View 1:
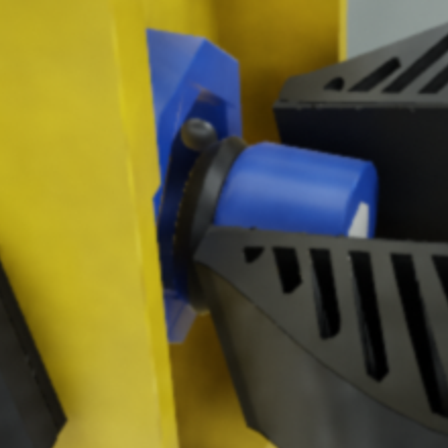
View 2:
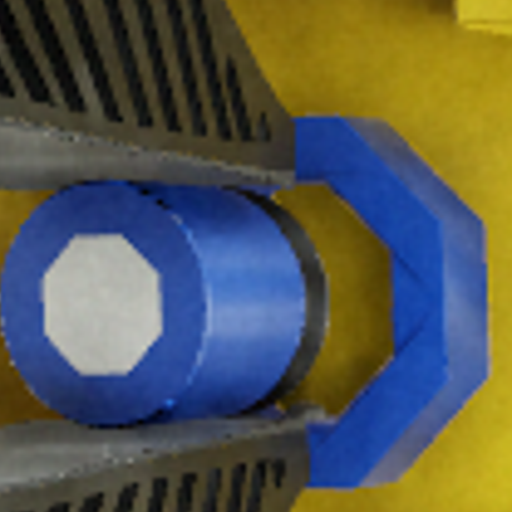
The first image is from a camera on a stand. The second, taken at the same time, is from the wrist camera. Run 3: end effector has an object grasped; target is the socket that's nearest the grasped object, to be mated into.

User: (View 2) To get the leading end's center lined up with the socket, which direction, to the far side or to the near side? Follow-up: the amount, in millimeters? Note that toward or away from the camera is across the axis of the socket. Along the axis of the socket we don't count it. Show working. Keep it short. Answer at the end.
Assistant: View 2: leading end at (243, 300), socket at (277, 303)
View 1: leading end at (199, 221), socket at (193, 198)
Let g be the gap along the axis, d the offset away from view 2's camera, and s the offset downward in view 2
s ≈ -0.4 mm
In view 2 it looks 3.1 mm out along the axis: 0.57 g + 0.82 d = 3.1
In view 1 it looks 1.2 mm out along the axis: 0.96 g + 0.2 d + 0.21 s = 1.2
Solving: g = 0.6 mm, d = 3.3 mm
Final answer: 3.3 mm to the near side

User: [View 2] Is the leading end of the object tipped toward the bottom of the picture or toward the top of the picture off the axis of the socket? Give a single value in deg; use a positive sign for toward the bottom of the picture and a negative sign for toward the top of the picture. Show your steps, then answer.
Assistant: Leading end at (243, 300)
10 mm back along its center line: (174, 302)
If it were straight, that would be at (175, 304)
The difference has a component of 1.5 px toward the top of the picture
At about 10.85 px/mm, that's 1.5 / 10.85 = 0.1 mm
Its tail end leans asin(0.1 / 10) = 1° that way, so its leading end points toward the bottom of the picture
Final answer: 1
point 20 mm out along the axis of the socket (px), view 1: (354, 227)
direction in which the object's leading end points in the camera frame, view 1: [-0.95, -0.21, 0.24]
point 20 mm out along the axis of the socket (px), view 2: (137, 310)
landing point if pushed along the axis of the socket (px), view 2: (247, 300)
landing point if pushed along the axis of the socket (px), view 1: (194, 221)
